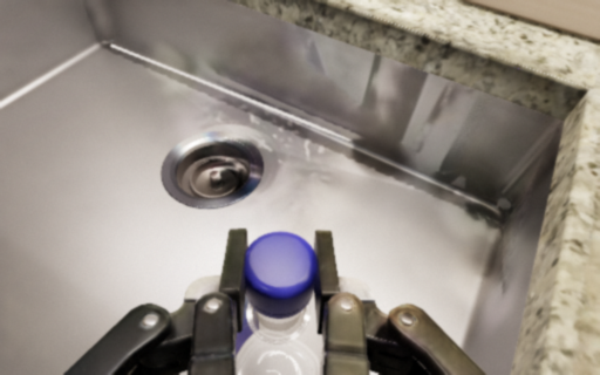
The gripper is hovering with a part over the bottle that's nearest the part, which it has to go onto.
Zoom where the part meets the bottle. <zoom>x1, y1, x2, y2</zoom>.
<zoom>220, 200, 360, 340</zoom>
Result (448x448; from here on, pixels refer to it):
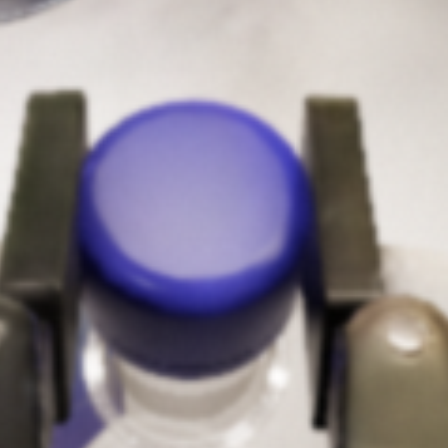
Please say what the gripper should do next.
Swing the part's rear end 3° nearer to the camera, pivoting on its leading end. Shift the part 3.0 mm nearer to the camera. Then guide it straight on.
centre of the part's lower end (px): (190, 273)
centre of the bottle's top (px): (189, 300)
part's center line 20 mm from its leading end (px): (193, 199)
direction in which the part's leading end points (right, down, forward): [-0.06, 0.65, 0.76]
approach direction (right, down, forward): [-0.05, 0.61, 0.79]
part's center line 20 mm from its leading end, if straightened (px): (191, 207)
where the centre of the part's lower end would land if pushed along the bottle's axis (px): (190, 280)
